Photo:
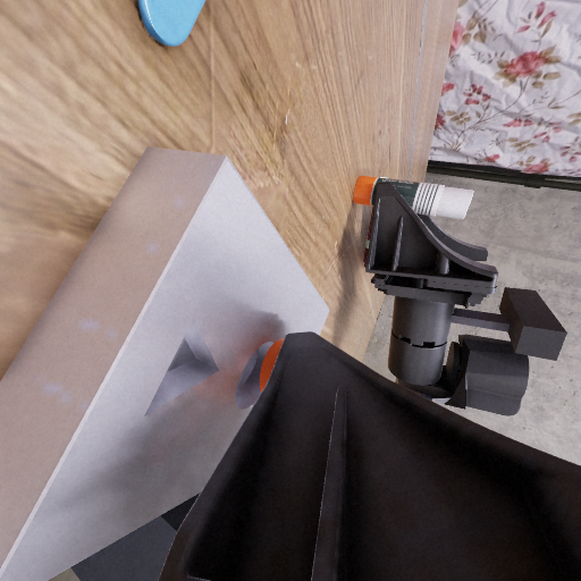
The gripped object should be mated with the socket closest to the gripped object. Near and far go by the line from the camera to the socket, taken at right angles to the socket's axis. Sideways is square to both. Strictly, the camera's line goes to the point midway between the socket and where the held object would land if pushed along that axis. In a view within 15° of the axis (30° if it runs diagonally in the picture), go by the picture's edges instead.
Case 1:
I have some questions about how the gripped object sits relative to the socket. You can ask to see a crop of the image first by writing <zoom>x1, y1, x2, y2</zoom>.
<zoom>180, 260, 360, 440</zoom>
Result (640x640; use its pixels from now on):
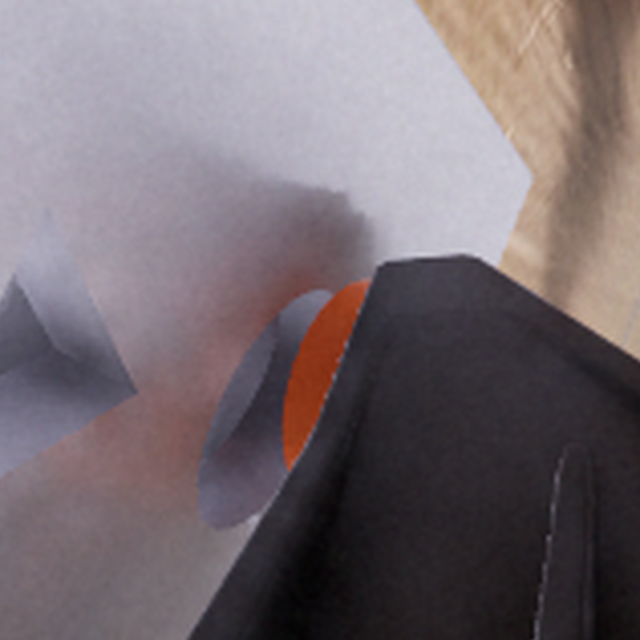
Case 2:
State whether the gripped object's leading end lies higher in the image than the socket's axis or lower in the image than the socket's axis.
Higher
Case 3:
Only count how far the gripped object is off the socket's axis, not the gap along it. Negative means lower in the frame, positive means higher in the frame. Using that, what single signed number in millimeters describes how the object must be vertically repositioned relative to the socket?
-6 mm
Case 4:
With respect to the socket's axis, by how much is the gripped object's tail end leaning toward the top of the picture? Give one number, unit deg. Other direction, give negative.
9
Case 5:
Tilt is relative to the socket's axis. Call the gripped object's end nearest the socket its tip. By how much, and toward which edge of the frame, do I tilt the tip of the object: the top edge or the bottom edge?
9° toward the top edge
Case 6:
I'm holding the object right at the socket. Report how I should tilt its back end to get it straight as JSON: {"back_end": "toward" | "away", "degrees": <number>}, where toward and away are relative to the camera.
{"back_end": "away", "degrees": 12}
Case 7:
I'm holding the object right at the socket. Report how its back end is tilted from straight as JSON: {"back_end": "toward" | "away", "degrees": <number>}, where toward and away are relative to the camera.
{"back_end": "toward", "degrees": 12}
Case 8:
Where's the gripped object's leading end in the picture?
[350, 389]
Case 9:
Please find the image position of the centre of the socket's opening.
[278, 407]
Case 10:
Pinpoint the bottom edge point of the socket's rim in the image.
[218, 529]
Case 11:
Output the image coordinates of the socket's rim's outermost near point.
[227, 385]
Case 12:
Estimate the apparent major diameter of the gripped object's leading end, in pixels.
230
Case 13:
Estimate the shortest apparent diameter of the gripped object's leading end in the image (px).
114
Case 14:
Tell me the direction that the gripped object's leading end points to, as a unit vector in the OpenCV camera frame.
[-0.85, -0.07, 0.52]
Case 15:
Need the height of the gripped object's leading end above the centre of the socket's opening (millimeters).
8
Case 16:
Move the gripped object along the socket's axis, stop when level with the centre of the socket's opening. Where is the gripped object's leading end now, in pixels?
[298, 364]
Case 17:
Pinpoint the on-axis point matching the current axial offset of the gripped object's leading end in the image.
[330, 434]
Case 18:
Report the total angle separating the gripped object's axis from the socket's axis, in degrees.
14
